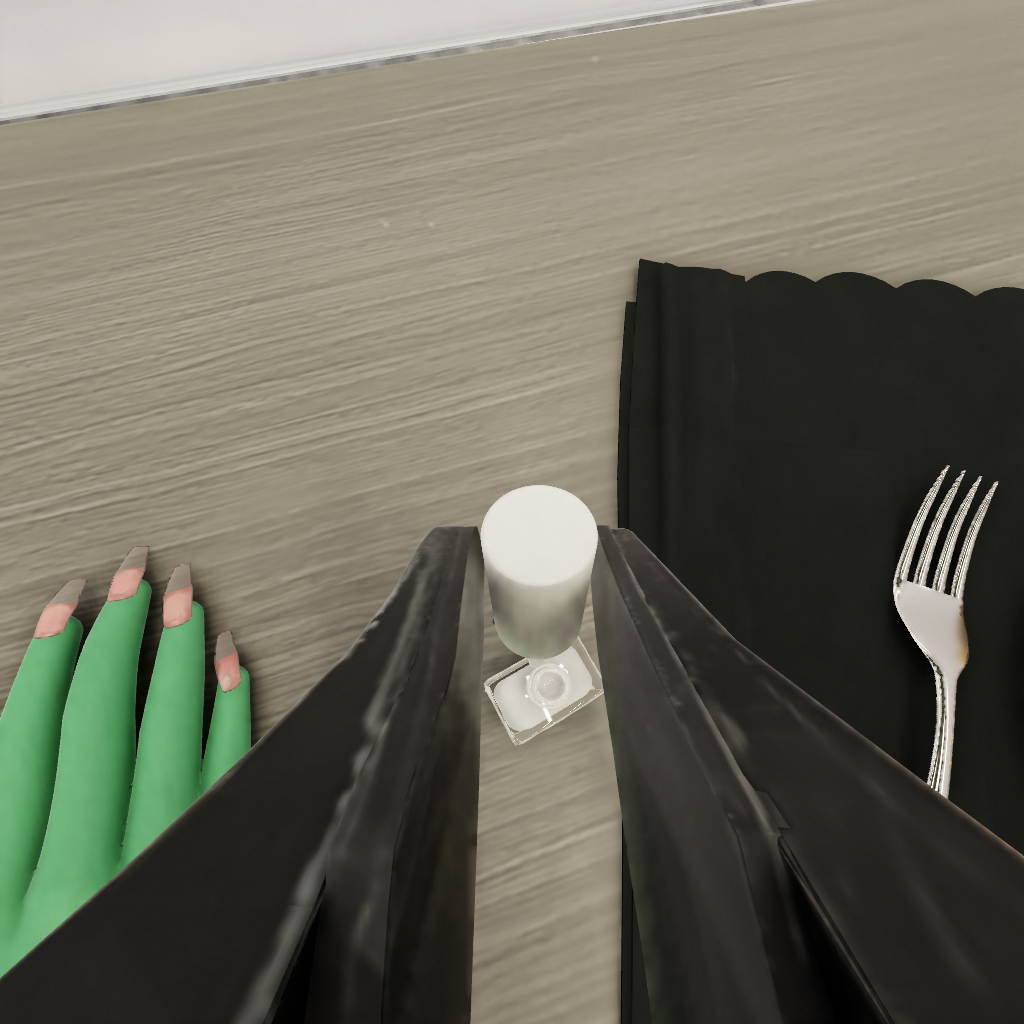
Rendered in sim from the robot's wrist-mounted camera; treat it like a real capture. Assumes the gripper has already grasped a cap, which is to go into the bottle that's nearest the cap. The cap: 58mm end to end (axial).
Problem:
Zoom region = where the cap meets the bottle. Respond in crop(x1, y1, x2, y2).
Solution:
crop(470, 580, 600, 710)
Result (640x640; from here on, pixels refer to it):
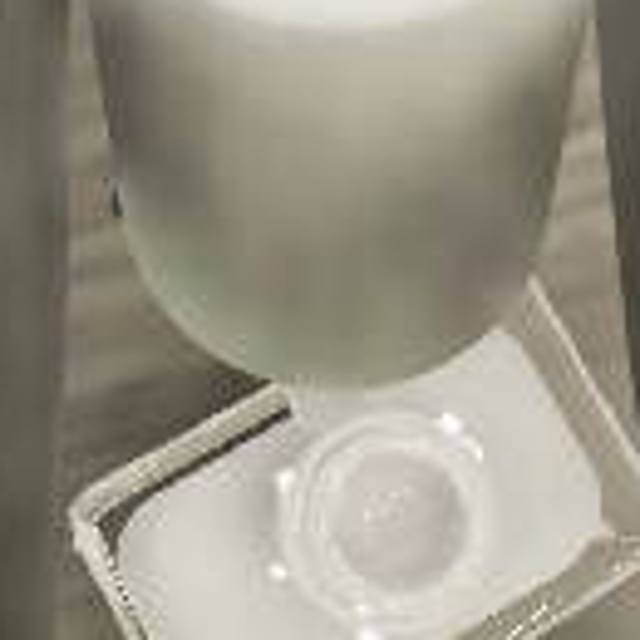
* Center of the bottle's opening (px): [399, 520]
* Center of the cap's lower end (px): [331, 409]
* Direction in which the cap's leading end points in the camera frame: [0.04, 0.55, 0.84]

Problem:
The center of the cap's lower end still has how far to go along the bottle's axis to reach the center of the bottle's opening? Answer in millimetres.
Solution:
Can't tell exactly from nearly end-on: probably 21 to 38 mm. A side view would help.
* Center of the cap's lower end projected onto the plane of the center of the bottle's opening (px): [290, 437]

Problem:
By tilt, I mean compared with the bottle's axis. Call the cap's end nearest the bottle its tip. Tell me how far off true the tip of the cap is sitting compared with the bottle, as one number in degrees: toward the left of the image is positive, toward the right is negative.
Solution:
-4.2°

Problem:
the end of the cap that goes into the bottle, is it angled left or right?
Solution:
right

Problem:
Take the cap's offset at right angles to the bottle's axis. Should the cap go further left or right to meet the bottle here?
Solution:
right

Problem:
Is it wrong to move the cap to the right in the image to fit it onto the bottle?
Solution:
No

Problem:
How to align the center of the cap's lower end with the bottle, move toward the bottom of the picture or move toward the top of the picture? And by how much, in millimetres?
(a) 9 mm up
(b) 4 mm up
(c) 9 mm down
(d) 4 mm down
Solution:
d

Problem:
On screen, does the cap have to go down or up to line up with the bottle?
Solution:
Down

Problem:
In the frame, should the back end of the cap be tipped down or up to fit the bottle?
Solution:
down

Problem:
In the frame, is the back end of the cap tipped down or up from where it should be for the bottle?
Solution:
up
